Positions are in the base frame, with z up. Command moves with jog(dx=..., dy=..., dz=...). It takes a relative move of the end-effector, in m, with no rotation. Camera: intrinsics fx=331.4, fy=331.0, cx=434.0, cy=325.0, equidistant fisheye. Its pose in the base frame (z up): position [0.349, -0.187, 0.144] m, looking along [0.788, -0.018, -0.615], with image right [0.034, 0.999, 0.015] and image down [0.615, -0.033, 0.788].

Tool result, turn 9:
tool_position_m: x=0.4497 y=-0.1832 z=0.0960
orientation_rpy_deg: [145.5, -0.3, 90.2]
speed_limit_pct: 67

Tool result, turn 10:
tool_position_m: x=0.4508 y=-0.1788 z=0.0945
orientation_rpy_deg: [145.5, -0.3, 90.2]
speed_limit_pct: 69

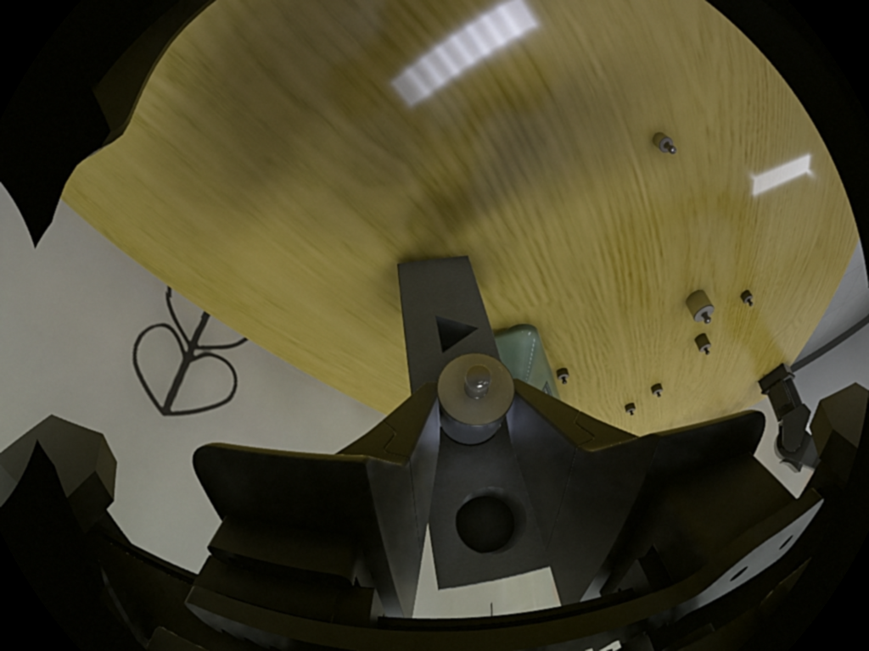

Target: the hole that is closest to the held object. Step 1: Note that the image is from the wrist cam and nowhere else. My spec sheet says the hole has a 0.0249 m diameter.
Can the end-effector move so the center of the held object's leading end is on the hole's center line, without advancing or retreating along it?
jog(dx=0.0000, dy=0.0005, dz=-0.0022)
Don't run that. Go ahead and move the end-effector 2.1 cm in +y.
jog(dx=0.0000, dy=0.0210, dz=0.0000)
